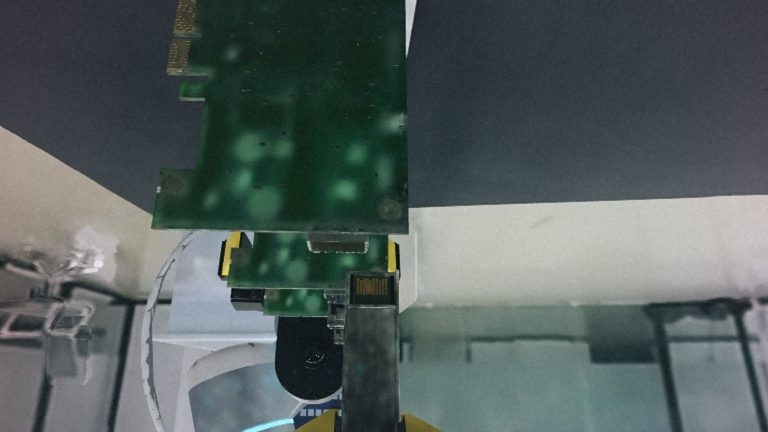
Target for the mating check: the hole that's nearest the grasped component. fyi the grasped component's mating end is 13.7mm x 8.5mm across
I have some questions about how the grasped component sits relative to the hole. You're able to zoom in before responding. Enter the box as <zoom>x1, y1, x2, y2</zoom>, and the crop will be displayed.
<zoom>180, 102, 510, 432</zoom>
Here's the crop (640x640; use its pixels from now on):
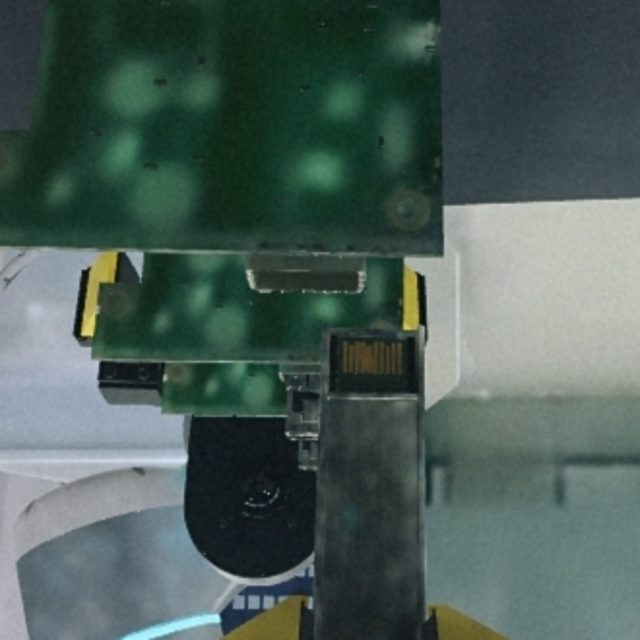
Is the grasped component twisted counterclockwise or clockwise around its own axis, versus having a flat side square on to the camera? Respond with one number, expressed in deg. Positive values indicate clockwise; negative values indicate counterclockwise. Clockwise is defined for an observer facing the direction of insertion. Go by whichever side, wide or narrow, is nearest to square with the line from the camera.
4
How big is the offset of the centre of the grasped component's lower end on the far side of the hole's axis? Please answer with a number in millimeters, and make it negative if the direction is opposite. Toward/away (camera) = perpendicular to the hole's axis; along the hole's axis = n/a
3.8
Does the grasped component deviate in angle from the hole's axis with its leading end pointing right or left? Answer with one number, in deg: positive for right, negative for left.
0
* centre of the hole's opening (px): (306, 281)
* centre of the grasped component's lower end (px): (372, 326)
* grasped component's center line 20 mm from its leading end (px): (370, 477)
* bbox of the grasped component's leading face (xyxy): [321, 317, 425, 334]
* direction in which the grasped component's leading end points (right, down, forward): [0.00, -0.94, 0.34]
